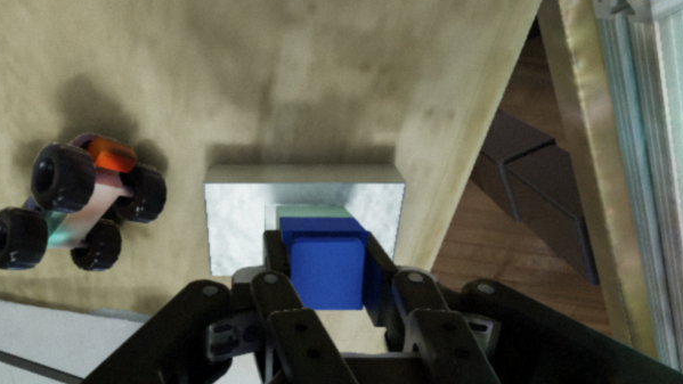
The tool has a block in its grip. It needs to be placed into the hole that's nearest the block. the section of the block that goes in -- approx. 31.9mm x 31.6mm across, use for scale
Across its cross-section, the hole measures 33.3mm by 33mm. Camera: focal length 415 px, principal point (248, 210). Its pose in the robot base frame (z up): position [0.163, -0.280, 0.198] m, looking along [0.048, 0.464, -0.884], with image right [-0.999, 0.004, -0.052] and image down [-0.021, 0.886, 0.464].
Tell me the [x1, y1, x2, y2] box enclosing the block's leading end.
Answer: [275, 205, 344, 270]
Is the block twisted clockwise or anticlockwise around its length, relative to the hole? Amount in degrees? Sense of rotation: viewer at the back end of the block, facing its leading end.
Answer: clockwise, 1°
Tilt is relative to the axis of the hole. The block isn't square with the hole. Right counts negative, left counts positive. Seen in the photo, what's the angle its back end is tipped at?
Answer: -6°
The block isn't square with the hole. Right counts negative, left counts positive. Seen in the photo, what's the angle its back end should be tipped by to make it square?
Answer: 6°
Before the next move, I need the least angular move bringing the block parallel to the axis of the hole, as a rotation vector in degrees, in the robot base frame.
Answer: [-14, 4, 0]
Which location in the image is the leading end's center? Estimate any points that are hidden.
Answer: (308, 238)
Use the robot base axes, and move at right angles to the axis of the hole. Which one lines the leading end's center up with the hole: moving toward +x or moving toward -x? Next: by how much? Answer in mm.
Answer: +x, 4 mm
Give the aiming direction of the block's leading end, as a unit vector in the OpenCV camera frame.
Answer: [-0.01, -0.23, 0.97]
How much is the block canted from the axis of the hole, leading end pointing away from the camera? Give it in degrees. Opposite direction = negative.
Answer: 13
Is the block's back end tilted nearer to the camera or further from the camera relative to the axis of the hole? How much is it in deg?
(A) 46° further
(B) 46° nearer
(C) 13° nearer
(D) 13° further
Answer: C
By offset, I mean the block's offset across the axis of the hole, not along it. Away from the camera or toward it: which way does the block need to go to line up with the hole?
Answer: away
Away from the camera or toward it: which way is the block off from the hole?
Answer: toward
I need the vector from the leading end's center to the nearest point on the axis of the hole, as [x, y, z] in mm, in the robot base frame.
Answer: [4.4, 2.3, 0.0]
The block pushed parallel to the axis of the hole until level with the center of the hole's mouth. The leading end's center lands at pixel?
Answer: (307, 230)
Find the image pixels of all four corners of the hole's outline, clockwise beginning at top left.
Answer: (264, 203), (334, 204), (330, 262), (264, 262)
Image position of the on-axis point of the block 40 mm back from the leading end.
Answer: (324, 270)
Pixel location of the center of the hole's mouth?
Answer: (298, 234)
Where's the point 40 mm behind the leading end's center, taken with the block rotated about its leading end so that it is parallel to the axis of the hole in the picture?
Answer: (316, 292)
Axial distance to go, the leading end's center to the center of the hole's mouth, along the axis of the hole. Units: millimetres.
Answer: 7 mm
